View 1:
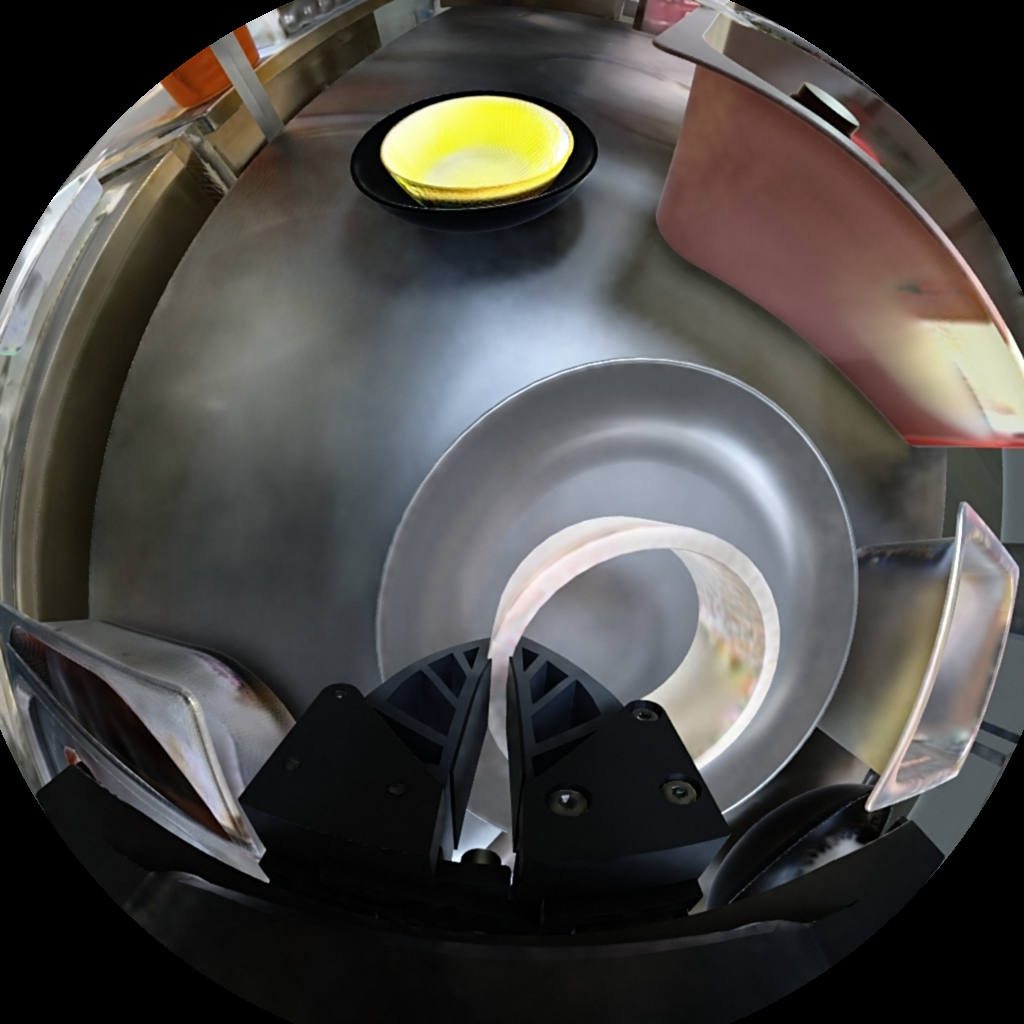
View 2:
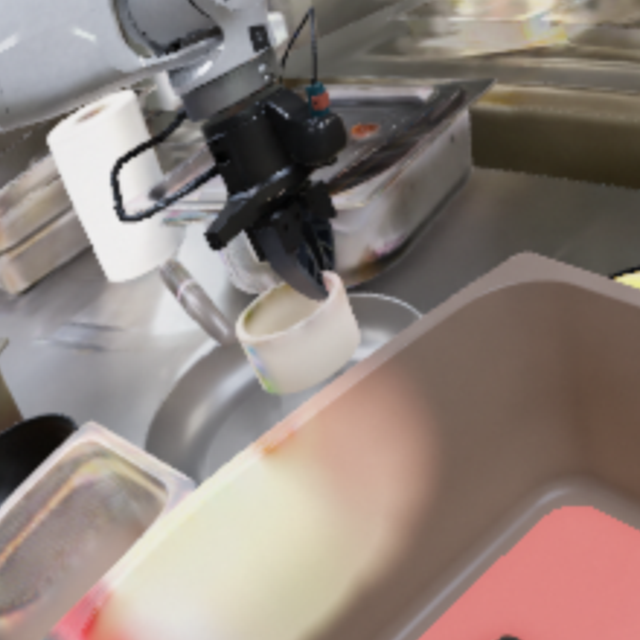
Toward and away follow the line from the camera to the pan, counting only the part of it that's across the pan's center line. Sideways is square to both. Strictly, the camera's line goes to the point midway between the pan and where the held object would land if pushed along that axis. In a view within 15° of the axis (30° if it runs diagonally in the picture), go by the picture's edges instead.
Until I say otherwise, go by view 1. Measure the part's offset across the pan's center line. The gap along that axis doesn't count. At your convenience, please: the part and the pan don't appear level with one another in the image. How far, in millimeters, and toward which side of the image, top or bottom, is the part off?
Toward the top, 11 mm

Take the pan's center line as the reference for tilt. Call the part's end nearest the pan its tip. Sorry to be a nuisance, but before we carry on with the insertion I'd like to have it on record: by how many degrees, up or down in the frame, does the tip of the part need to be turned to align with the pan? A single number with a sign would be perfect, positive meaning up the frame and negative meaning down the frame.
-3°

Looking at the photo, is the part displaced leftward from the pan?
Yes

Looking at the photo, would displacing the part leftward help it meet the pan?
No
